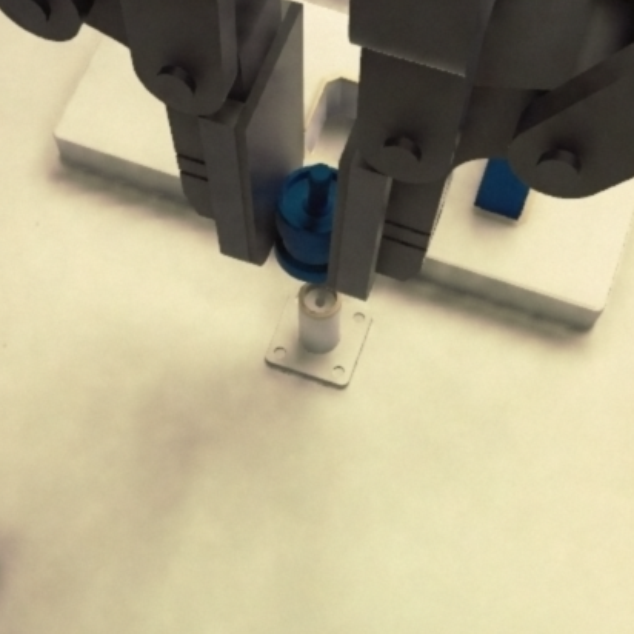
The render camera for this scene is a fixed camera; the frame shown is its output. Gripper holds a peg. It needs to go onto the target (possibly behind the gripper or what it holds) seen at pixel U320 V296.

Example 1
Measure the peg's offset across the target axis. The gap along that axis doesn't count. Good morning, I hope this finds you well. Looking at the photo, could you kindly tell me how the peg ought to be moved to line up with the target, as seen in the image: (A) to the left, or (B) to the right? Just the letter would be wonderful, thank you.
B

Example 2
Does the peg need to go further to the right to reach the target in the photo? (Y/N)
Y

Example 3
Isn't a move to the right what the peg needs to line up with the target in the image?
Yes

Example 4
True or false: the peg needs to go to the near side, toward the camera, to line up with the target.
True
